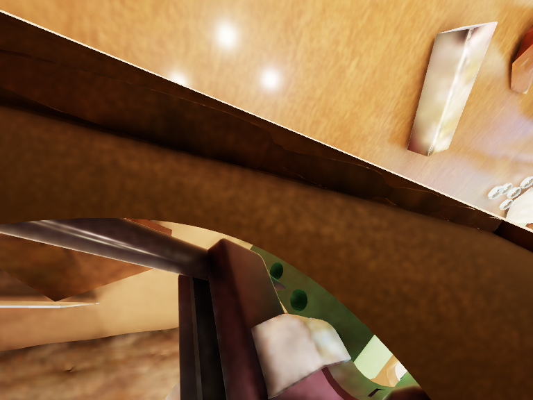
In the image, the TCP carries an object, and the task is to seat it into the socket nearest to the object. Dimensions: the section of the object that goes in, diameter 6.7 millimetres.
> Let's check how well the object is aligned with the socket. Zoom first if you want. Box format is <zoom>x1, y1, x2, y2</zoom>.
<zoom>240, 240, 340, 340</zoom>
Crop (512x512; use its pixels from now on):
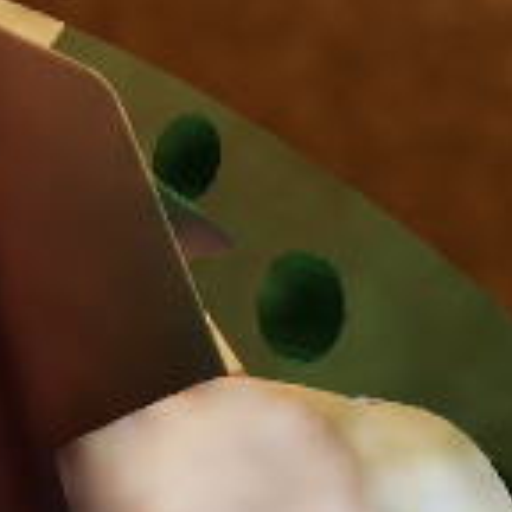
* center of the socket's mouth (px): (299, 305)
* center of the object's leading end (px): (226, 243)
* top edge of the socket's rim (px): (309, 249)
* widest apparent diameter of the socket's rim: 117 px
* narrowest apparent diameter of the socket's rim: 87 px
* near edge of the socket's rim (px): (344, 319)
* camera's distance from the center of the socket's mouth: 10.8 cm
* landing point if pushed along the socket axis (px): (283, 261)
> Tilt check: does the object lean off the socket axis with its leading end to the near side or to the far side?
far side
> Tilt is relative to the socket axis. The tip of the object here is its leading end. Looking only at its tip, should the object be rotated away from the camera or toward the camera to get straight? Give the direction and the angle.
Toward the camera, 7.4°
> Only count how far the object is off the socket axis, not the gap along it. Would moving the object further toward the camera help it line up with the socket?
Yes
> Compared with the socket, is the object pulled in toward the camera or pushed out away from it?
Pushed out
